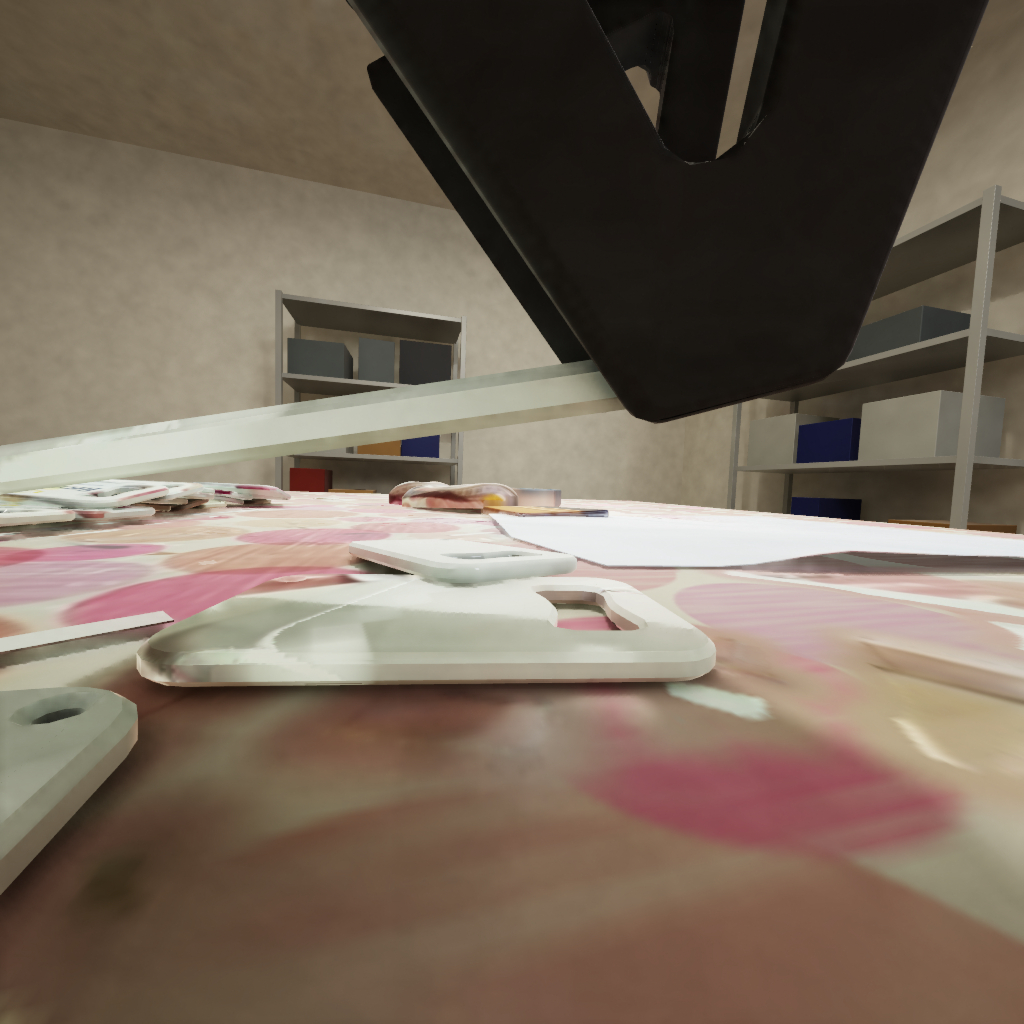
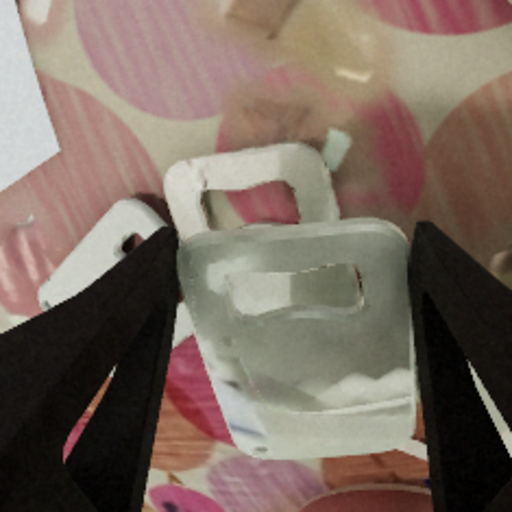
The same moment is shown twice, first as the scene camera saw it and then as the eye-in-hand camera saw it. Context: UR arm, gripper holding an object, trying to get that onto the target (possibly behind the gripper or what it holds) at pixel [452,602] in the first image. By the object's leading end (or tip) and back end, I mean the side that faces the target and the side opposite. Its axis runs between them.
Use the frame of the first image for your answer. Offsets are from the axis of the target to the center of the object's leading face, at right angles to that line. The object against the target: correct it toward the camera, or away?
away
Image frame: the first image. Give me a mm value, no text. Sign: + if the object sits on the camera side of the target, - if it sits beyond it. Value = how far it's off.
15.9
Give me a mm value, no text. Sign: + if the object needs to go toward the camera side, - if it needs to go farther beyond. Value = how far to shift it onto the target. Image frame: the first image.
-15.9
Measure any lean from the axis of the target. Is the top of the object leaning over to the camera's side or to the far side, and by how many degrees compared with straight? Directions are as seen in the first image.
To the camera's side, 8 degrees.
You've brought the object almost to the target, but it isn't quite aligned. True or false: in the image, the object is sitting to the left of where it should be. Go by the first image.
True
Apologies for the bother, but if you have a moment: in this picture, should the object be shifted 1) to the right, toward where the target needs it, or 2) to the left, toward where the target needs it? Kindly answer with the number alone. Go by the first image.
1
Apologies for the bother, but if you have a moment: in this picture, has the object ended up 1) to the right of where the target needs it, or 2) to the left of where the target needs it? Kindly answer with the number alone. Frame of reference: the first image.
2
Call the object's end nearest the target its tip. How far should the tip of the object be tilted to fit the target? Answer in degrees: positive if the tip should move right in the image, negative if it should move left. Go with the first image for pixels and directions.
-11°
